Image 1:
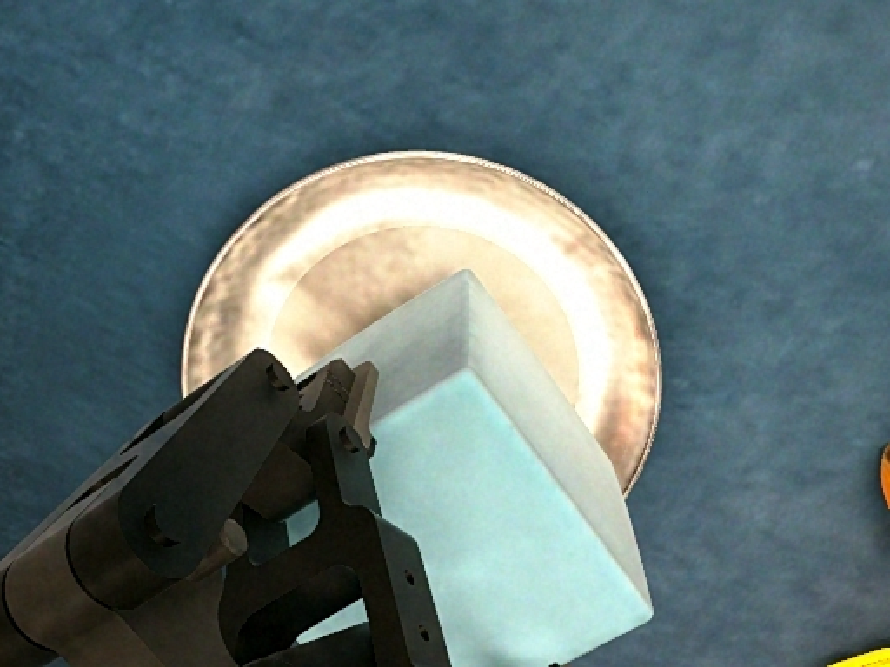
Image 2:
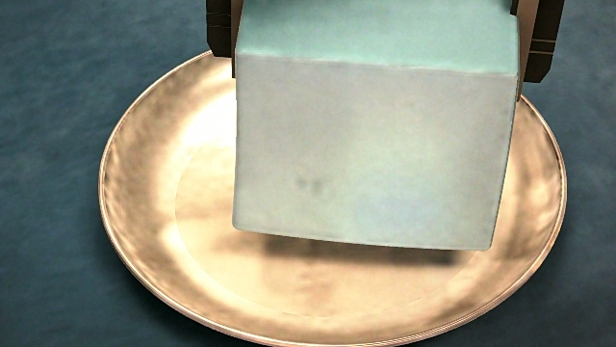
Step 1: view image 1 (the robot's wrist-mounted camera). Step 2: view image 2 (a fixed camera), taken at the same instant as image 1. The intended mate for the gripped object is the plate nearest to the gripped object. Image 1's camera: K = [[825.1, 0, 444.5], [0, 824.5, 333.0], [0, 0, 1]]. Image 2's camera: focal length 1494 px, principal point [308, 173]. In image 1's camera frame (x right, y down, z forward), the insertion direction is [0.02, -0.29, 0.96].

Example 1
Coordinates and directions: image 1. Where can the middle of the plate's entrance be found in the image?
[419, 396]

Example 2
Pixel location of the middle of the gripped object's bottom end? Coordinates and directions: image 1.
[438, 428]

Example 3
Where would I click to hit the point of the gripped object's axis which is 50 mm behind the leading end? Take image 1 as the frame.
[428, 530]

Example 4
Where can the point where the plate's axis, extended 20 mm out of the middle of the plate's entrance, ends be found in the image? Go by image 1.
[415, 424]

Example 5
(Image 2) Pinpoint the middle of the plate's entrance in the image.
[331, 169]

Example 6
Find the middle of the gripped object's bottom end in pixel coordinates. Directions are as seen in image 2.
[364, 157]

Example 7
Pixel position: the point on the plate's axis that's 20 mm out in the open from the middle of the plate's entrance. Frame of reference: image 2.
[332, 117]

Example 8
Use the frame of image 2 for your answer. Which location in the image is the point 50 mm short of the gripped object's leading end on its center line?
[374, 26]

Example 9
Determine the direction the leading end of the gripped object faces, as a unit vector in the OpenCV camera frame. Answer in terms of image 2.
[-0.03, 0.69, 0.72]

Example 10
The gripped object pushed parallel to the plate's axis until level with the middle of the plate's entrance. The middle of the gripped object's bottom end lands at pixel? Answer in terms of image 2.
[364, 170]

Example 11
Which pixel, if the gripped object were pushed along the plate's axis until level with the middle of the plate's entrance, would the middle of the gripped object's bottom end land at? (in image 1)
[439, 421]

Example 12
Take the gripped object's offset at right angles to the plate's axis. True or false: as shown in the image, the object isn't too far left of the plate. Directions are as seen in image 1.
True

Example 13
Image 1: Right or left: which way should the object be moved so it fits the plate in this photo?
left

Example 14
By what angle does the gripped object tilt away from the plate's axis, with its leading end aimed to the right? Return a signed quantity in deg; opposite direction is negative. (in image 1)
1

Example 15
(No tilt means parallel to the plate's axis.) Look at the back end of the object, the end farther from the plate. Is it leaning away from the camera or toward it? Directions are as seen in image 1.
Away

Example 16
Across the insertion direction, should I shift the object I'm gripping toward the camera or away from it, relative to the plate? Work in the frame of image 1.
I should shift it toward the camera.

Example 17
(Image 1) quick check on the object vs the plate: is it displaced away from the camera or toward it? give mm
away from the camera, 7 mm
